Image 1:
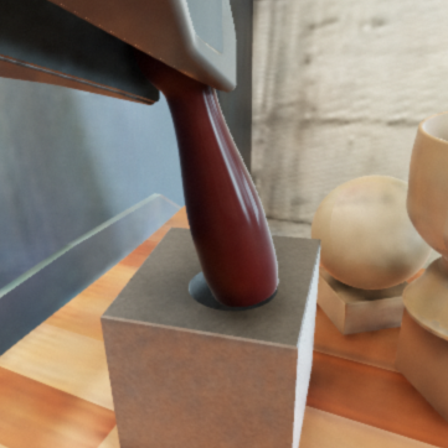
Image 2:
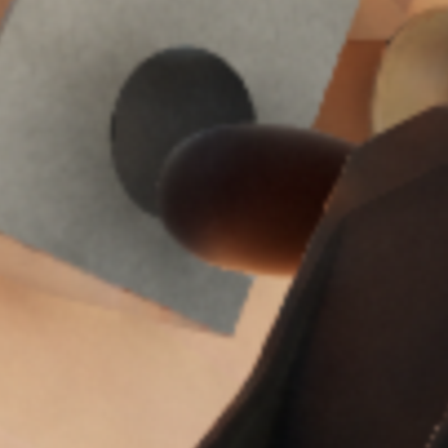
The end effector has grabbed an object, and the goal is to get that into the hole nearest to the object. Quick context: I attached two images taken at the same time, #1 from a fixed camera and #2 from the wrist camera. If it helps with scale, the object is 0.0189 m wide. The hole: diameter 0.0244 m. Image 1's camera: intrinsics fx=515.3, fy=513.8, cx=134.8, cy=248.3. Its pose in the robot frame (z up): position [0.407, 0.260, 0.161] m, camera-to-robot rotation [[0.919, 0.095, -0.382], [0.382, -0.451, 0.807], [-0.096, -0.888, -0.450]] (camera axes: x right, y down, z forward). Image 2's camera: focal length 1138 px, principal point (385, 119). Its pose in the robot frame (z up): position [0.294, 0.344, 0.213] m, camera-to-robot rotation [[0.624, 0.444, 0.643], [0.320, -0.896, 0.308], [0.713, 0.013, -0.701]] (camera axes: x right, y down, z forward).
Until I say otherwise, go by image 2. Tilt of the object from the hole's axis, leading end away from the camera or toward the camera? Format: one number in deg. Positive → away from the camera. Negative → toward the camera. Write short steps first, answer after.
If it were straight, the object would be seen about 37° from end-on
It's seen about 24° from end-on
Its back end leans 37 - 24 = 13° toward the camera, so its leading end points away from the camera
Answer: 13

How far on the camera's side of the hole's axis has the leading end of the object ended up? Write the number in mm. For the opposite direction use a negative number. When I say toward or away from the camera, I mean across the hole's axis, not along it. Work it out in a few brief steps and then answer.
Image 2: leading end at (213, 193), hole at (187, 135)
Image 1: leading end at (245, 289), hole at (232, 286)
Let g be the gap along the axis, d the offset away from image 2's camera, and s the offset downward in image 2
s ≈ 7.7 mm
In image 2 it looks 3.8 mm out along the axis: 0.58 g + 0.81 d - 0.03 s = 3.8
In image 1 it looks -0.7 mm out along the axis: 0.85 g + 0.07 d - 0.52 s = -0.7
Solving: g = 3.7 mm, d = 2.3 mm
Answer: -2.3
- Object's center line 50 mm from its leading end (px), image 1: (193, 105)
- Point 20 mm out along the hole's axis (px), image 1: (231, 221)
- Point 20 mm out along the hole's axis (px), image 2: (282, 138)
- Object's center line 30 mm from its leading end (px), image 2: (320, 205)
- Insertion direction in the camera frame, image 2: [-0.71, -0.01, 0.70]
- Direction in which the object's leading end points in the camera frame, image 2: [-0.53, 0.01, 0.85]
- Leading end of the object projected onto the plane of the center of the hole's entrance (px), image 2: (197, 191)
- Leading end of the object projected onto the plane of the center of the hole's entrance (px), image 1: (245, 300)

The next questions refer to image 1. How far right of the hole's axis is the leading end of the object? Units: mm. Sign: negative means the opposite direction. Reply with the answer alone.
3.6

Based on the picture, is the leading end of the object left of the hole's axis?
No
